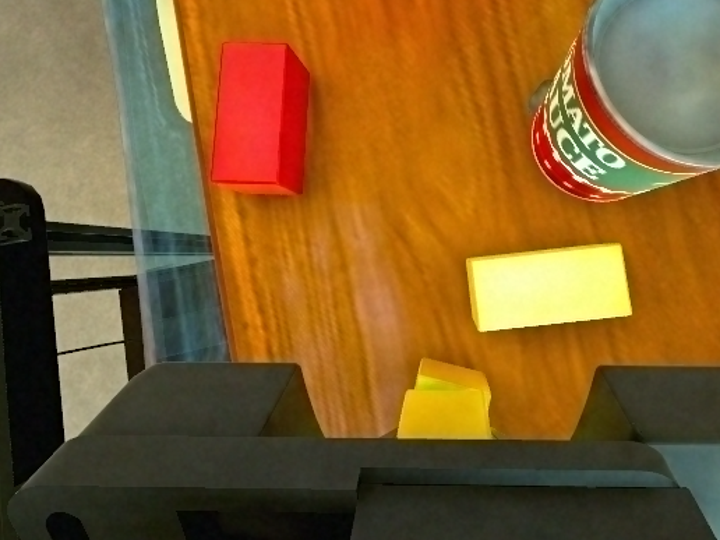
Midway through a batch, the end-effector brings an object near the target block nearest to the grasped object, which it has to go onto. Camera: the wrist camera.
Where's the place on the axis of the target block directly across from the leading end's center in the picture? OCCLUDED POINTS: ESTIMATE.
(446, 428)
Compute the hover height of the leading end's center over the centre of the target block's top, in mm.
5.1 mm
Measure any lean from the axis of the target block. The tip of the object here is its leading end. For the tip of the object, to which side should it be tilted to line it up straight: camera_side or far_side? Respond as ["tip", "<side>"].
["tip", "far_side"]
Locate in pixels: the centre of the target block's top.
(446, 422)
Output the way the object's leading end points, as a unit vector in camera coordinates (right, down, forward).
[0.02, -0.11, 0.99]
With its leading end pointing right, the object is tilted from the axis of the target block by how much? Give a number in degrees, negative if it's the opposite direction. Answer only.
0
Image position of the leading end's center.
(445, 427)
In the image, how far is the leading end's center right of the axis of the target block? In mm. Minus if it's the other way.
-0.2
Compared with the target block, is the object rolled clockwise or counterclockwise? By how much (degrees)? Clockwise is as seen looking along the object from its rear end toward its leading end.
counterclockwise, 14°
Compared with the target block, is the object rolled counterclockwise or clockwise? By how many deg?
counterclockwise, 14°
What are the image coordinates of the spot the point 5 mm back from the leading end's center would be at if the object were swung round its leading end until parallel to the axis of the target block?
(445, 433)
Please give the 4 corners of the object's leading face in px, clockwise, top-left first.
(405, 388), (485, 388), (484, 465), (407, 465)
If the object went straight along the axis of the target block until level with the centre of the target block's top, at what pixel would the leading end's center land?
(445, 422)
